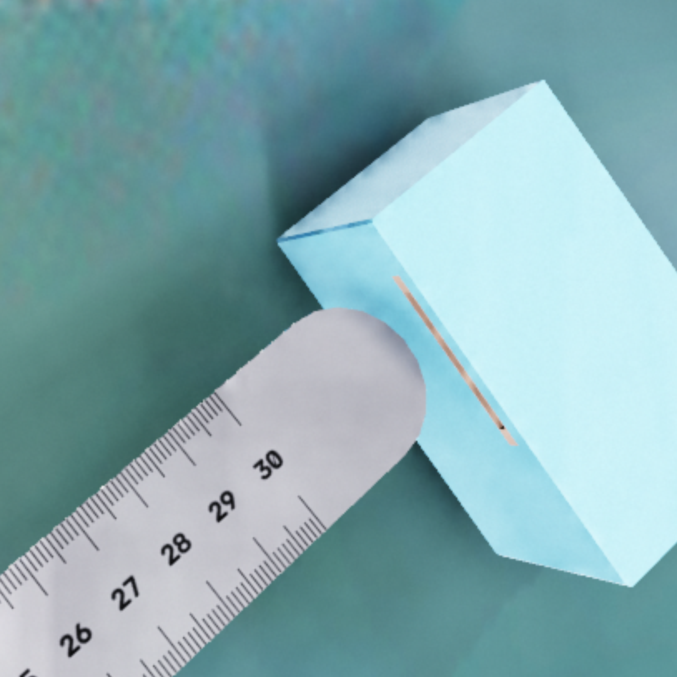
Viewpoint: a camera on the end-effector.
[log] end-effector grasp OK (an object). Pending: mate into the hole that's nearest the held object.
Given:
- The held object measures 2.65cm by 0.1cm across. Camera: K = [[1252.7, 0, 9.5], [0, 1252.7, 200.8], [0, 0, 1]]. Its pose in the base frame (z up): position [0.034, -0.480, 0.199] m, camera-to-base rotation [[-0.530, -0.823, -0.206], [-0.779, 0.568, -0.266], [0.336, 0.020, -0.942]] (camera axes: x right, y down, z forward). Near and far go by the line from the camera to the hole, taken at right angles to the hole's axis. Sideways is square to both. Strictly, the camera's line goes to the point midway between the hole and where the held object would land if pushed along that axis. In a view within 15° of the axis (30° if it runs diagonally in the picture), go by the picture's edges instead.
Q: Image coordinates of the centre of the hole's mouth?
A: [454, 360]
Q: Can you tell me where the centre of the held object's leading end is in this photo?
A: [402, 339]
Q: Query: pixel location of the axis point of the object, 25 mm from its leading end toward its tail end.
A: [298, 433]
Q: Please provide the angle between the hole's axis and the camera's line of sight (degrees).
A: 64
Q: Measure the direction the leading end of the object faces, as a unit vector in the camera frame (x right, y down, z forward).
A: [0.76, -0.55, 0.35]
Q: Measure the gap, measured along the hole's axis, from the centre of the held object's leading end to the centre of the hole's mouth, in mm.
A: 3.1
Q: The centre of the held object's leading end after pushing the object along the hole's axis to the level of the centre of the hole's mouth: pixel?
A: [415, 328]
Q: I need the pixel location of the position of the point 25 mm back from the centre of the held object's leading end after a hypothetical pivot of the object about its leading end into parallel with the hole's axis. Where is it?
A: [292, 434]
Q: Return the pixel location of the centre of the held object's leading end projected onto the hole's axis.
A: [441, 372]
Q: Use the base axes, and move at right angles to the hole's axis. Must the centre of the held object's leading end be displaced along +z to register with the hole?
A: Yes
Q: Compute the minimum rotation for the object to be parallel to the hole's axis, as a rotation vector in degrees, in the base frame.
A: [-5, 0, 1]
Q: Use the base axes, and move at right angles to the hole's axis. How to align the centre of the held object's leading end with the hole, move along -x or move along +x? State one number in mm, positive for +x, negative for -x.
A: -5.7
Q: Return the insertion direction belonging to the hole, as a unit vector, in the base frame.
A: [0.00, -1.00, 0.00]
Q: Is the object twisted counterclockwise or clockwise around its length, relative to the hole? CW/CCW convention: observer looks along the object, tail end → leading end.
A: Counterclockwise
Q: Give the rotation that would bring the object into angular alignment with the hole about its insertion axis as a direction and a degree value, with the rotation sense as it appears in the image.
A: clockwise 11 deg
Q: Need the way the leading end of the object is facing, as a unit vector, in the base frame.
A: [-0.03, -1.00, -0.09]
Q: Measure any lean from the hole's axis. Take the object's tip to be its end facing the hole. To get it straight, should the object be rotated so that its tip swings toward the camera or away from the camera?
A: Toward the camera
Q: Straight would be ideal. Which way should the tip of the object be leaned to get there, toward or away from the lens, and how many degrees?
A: Toward the lens, 5°
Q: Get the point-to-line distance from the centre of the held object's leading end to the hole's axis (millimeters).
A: 8.0
